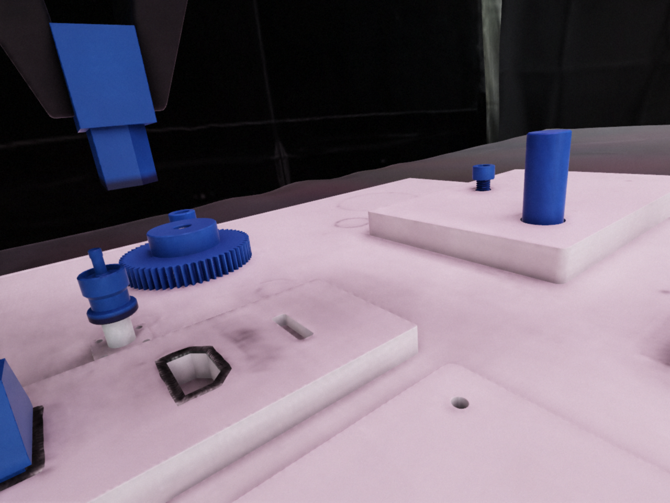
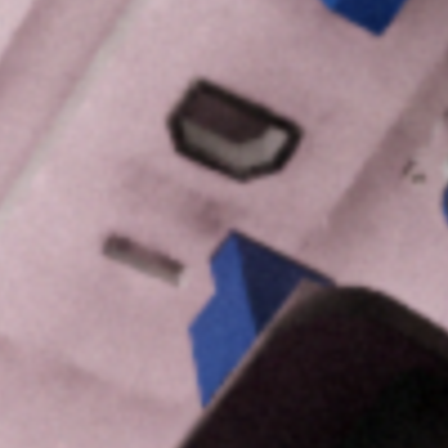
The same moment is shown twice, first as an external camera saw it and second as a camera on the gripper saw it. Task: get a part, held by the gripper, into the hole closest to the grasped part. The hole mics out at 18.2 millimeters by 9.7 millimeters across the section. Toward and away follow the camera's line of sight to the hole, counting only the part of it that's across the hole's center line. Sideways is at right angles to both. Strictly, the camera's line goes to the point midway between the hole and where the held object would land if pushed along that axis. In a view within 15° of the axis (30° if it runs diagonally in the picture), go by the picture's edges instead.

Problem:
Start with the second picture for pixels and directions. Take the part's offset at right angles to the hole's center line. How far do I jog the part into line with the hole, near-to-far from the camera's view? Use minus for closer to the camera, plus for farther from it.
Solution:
+6 mm

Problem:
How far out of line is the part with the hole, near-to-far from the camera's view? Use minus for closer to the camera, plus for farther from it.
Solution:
-6 mm

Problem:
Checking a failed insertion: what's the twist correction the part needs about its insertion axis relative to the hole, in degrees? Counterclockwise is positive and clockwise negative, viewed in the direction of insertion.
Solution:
4°

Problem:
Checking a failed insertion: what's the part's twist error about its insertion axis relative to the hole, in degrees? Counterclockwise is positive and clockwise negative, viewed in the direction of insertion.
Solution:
-4°
